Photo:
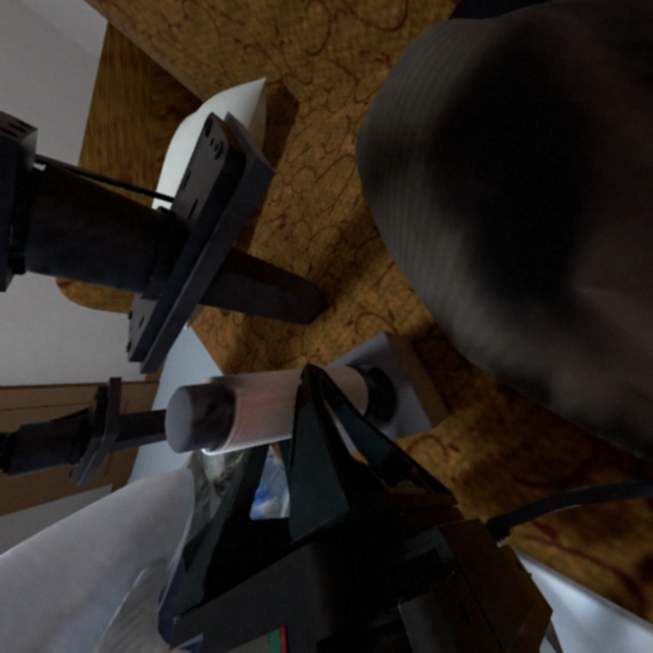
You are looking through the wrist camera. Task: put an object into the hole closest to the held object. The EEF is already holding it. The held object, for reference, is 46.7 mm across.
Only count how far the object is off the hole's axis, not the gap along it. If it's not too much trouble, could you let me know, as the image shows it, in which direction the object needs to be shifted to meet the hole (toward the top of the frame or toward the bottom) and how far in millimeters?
Toward the bottom of the frame, 4.4 mm
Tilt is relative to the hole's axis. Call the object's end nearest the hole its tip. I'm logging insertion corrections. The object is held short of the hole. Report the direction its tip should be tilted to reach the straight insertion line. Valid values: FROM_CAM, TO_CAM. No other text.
TO_CAM
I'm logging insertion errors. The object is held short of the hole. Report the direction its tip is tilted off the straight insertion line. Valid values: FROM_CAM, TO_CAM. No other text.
FROM_CAM
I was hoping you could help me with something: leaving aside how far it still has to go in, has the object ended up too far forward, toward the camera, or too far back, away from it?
back
